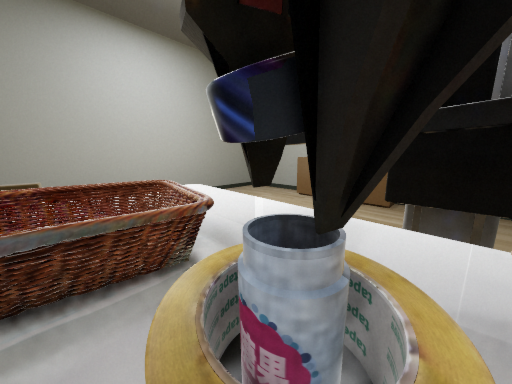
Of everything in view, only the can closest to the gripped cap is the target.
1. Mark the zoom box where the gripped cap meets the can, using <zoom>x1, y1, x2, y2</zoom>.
<zoom>180, 0, 460, 280</zoom>
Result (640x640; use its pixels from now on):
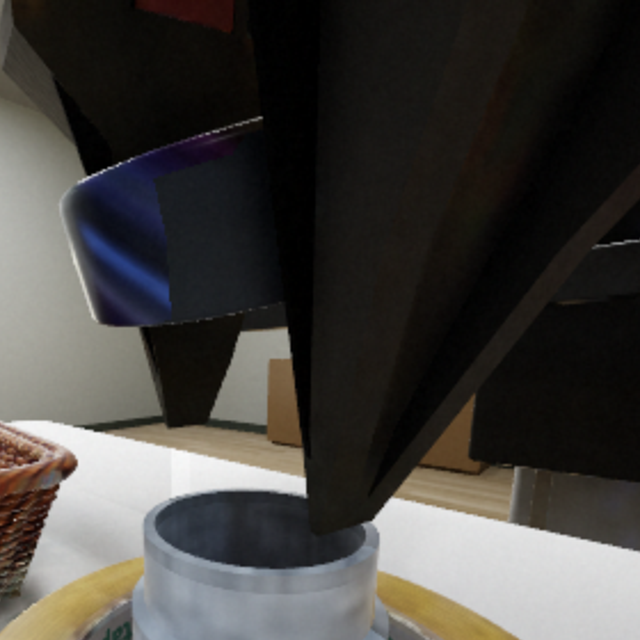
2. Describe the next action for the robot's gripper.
Tilt the gripped cap's rear end 10° to the right and 19° further from the camera, pivoting on its lower end. Shift the gripped cap 2.9 mm to the right and 0.8 mm further from the camera. Then guide it straight on.
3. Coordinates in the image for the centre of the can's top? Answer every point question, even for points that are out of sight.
(255, 520)
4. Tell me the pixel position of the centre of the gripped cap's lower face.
(242, 278)
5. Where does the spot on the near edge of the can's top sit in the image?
(257, 576)
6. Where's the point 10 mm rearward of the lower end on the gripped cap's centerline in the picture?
(231, 208)
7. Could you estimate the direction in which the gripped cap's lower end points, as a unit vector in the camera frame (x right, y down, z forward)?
[0.23, 0.87, 0.44]
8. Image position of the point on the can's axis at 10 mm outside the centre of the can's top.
(256, 465)
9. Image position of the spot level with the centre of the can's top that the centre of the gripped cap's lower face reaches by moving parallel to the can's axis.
(238, 521)
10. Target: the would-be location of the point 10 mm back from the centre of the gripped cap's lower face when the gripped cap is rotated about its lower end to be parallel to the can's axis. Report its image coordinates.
(243, 210)
